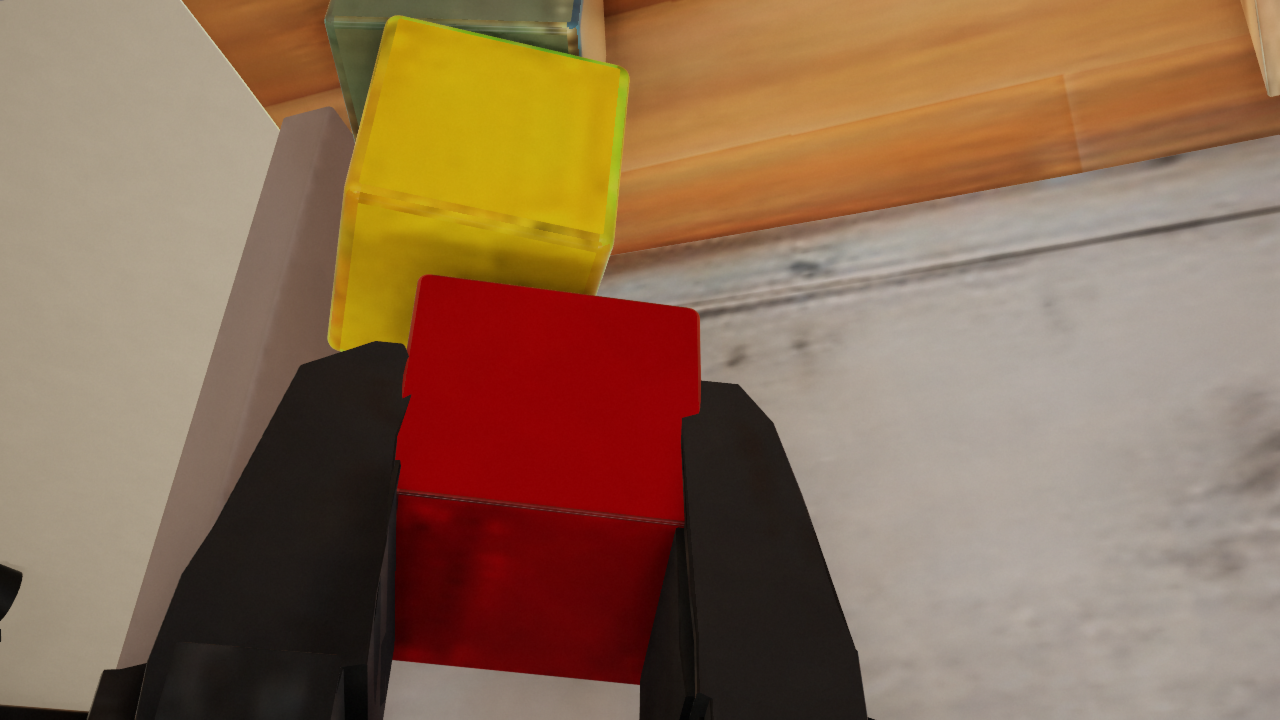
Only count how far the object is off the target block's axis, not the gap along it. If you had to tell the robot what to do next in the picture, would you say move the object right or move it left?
I'd say move it left.
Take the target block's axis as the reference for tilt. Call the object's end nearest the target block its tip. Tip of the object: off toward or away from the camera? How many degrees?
Away, 7°
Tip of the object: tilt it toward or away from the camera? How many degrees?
Toward, 7°
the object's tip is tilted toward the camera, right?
no
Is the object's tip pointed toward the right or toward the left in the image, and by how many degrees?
Toward the left, 2°
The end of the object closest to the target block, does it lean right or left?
It leans left.
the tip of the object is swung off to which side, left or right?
left
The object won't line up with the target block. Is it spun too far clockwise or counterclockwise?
It's spun 5° too far counterclockwise.
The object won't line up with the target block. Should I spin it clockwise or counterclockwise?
Spin it 5° clockwise.
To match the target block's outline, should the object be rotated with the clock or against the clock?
with
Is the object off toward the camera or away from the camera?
away from the camera
